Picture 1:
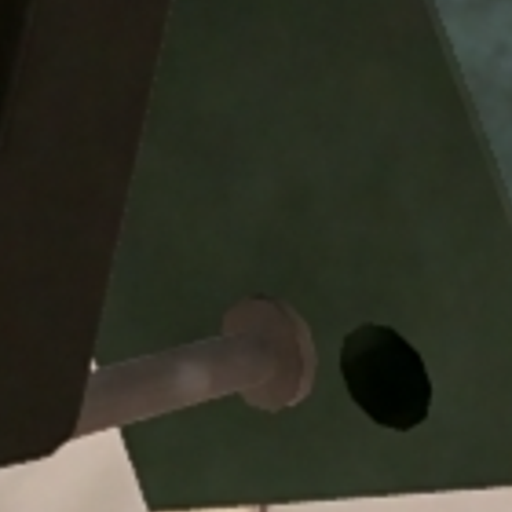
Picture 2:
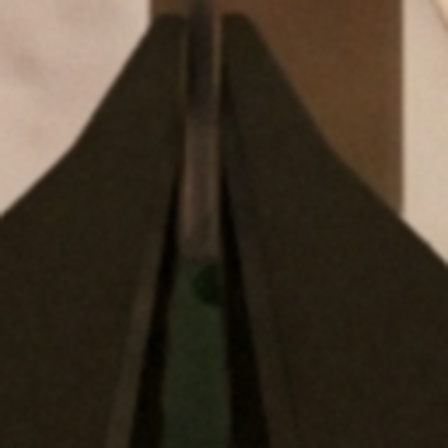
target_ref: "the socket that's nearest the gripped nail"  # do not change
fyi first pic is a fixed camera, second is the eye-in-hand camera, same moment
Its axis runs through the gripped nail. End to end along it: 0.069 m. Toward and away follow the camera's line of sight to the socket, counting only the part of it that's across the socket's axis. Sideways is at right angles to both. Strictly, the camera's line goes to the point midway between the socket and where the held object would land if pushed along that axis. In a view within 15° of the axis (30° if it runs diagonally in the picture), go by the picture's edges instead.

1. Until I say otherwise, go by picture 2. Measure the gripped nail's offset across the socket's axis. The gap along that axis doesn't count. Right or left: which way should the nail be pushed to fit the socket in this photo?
It should be pushed to the right.
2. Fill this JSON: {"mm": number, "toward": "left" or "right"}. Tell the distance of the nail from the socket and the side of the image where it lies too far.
{"mm": 3, "toward": "left"}
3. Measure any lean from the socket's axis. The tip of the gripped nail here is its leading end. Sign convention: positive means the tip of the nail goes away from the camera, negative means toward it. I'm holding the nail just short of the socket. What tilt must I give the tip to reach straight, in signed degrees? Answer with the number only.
-8
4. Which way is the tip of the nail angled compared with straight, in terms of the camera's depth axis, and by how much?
Away from the camera, 8°
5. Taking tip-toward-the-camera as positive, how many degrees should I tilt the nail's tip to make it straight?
8 degrees
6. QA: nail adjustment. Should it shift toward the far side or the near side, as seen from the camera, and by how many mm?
Far side, 6 mm
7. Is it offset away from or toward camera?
Toward
